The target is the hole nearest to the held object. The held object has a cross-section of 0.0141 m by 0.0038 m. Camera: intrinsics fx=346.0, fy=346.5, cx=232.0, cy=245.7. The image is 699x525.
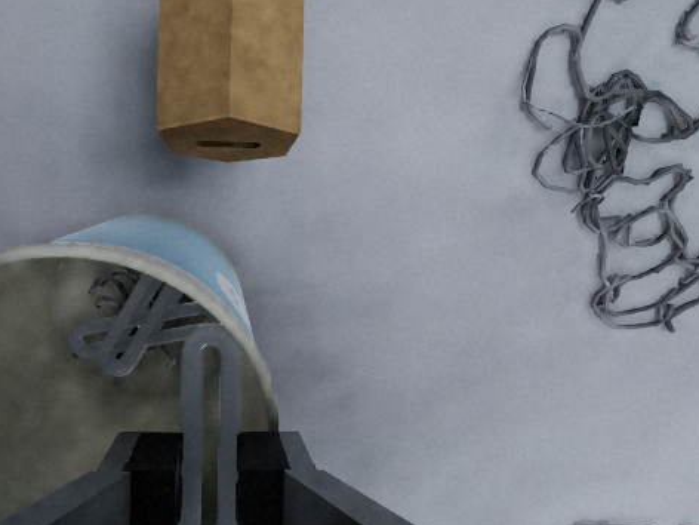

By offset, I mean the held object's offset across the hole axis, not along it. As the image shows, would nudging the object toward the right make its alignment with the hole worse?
No
